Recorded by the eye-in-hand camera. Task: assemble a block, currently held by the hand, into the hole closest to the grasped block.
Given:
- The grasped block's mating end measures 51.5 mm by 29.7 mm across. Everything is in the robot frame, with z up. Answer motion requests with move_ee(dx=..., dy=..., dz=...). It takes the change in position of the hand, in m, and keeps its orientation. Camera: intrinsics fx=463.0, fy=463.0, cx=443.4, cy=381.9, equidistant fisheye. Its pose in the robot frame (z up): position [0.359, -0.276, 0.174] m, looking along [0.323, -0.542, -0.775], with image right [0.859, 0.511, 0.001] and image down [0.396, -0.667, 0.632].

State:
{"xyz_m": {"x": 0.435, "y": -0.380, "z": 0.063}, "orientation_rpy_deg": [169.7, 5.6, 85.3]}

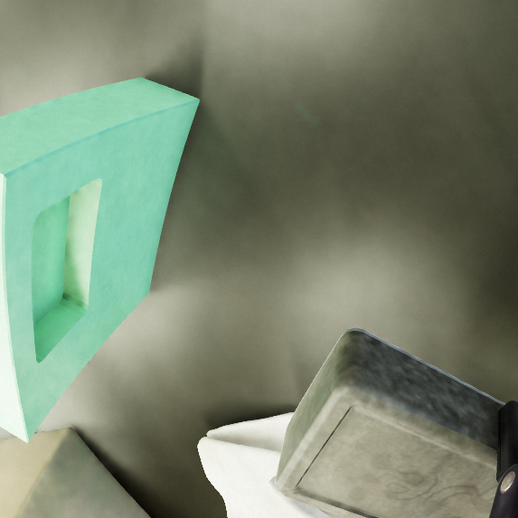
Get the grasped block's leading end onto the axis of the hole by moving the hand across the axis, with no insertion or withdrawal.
move_ee(dx=0.000, dy=0.005, dz=-0.003)
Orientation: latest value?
[169.7, 5.6, 85.3]
